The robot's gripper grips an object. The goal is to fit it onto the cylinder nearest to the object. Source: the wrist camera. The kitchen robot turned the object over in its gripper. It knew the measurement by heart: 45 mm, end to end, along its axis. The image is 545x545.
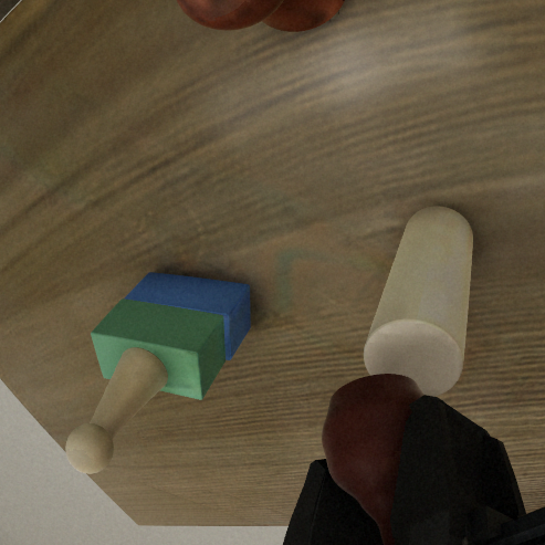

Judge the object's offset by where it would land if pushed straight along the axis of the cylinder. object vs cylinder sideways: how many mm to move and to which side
8.0 mm, right
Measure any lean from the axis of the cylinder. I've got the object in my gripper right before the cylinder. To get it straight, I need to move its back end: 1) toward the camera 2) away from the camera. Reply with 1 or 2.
1
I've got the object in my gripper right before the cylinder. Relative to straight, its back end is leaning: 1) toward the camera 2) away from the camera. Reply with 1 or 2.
2
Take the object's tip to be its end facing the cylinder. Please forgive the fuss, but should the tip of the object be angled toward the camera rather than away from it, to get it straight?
No
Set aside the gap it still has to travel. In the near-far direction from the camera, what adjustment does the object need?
Move it nearer the camera.
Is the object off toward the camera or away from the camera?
away from the camera
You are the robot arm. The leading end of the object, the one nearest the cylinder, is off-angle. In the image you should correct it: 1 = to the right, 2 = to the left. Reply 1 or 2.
1
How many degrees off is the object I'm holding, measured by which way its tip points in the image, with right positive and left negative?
-23.0°
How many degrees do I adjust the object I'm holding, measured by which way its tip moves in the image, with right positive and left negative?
23.0°
